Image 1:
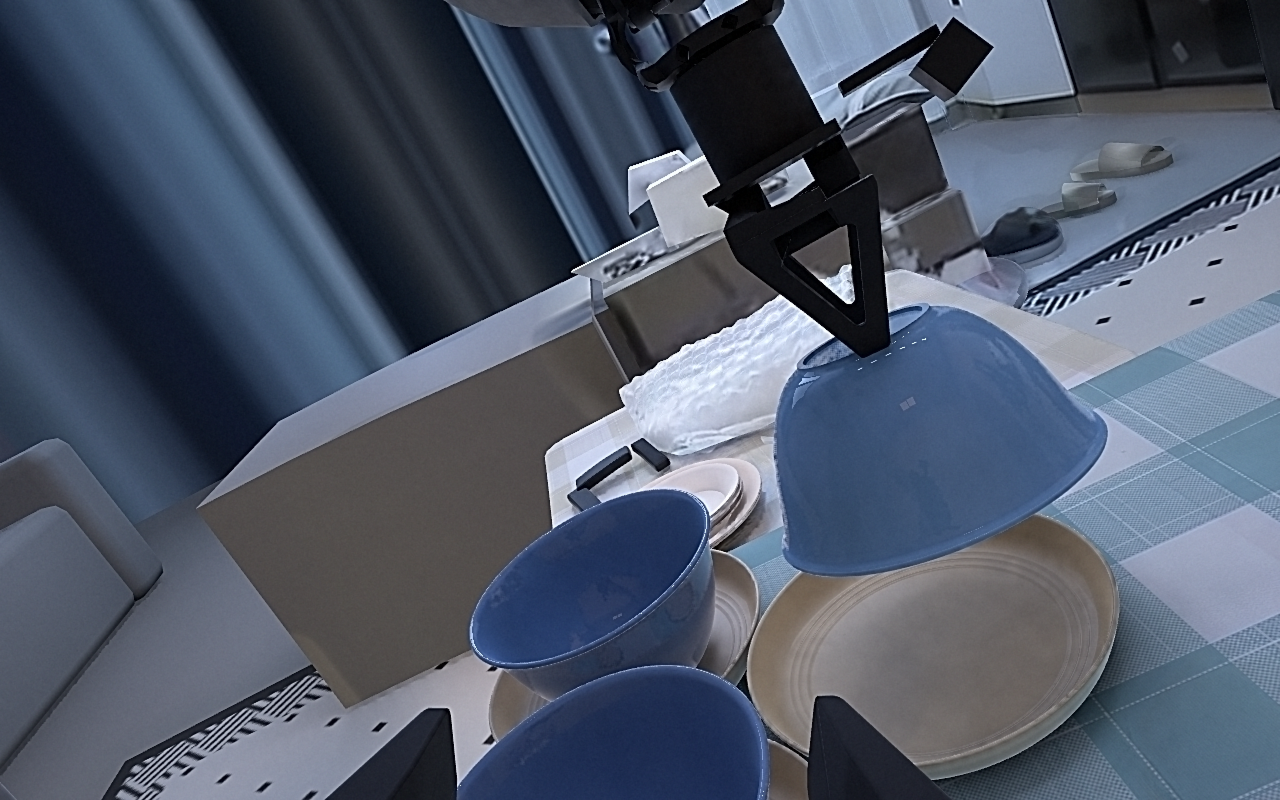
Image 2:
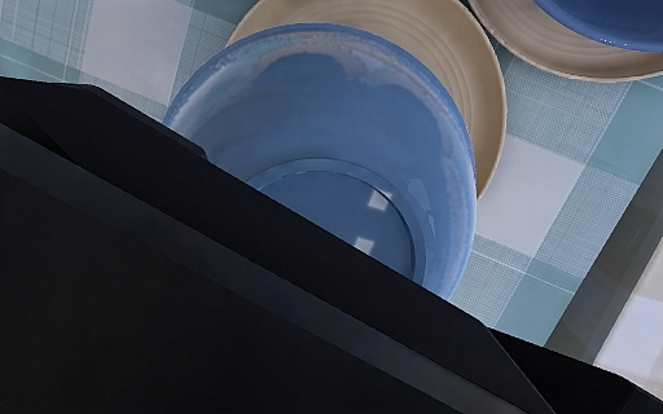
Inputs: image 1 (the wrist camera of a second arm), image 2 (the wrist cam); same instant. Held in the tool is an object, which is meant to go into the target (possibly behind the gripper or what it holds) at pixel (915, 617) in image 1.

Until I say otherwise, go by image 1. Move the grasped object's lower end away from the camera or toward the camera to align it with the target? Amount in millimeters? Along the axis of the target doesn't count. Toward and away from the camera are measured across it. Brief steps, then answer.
Leading end at (934, 486), target at (915, 617)
Gap along the axis ≈ 67.0 mm
Pushed straight in, it lands at (976, 586)
Its miss has a component of 8.8 px away from the camera
Scale that way ≈ 1.19 px/mm
Offset = 8.8 / 1.19 = 7.4 mm
So: toward, 7.4 mm

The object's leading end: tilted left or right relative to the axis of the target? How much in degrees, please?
right, 2 degrees

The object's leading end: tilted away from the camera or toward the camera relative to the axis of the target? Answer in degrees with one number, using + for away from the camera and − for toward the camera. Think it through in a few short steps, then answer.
If it were straight, the object would be seen about 59° from end-on
It's seen about 70° from end-on
Its back end leans 70 - 59 = 11° away from the camera, so its leading end points toward the camera
So: -11
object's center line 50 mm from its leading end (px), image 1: (892, 401)
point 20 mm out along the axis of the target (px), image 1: (902, 588)
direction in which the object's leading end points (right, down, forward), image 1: [0.46, 0.88, 0.12]
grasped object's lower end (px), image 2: (316, 197)
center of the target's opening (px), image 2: (350, 126)
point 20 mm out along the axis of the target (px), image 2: (346, 127)
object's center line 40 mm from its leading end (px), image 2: (316, 220)
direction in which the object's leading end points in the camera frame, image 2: [-0.04, -0.28, 0.96]
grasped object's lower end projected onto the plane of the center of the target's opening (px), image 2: (333, 177)

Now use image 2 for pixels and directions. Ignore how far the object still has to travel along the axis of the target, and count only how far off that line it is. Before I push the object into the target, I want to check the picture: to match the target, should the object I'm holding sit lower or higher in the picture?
higher

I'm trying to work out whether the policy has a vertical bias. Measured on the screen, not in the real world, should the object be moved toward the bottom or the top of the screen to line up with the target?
Top

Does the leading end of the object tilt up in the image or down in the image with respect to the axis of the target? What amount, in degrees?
up, 3 degrees

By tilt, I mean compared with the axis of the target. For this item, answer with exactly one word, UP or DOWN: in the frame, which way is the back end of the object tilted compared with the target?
DOWN
